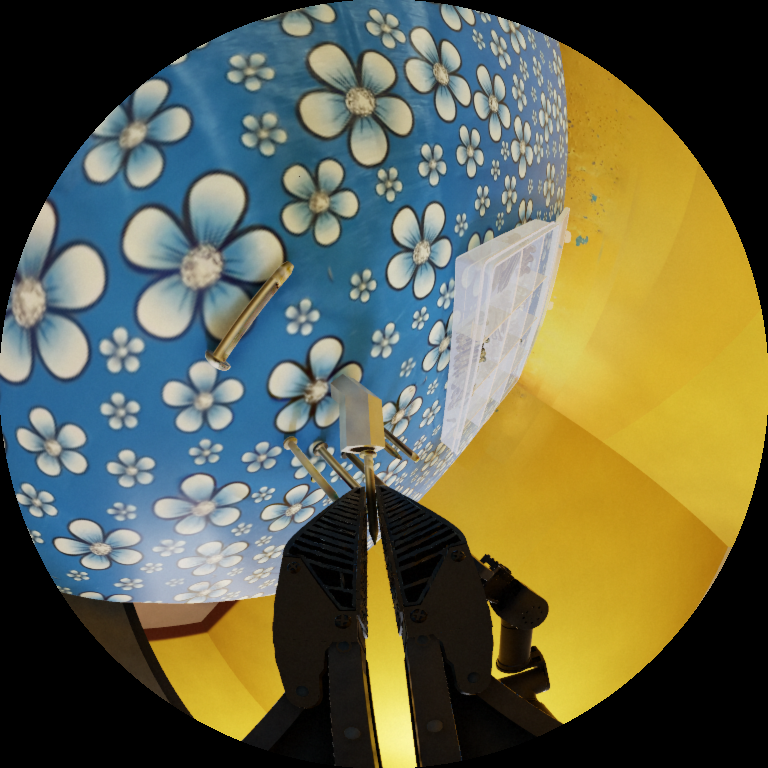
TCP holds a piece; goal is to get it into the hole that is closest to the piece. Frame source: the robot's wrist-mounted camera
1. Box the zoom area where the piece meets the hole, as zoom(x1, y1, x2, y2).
zoom(310, 430, 410, 530)
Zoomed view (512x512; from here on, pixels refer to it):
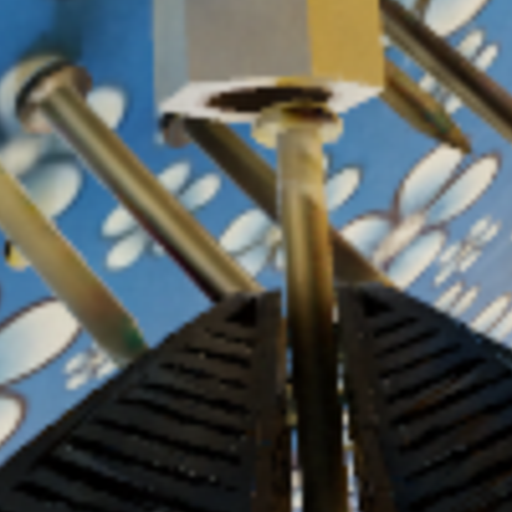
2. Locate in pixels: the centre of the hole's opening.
(268, 100)
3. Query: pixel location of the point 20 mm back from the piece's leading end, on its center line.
(309, 299)
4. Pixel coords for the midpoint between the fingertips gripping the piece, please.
(310, 314)
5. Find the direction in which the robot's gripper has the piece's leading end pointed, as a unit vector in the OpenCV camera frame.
[-0.09, -0.81, 0.58]
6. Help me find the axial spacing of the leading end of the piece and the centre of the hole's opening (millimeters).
1.3
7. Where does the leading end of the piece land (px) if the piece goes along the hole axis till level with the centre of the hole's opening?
(295, 95)
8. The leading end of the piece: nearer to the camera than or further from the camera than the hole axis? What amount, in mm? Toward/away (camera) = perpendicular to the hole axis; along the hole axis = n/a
Unclear from this view: probably between 10.0 mm nearer and 1.0 mm further. I'd look again from closer, or from another side.
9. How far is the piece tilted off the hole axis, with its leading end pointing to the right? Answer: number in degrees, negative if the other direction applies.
0
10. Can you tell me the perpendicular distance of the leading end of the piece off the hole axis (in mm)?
3.2
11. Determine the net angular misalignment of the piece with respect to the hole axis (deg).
10
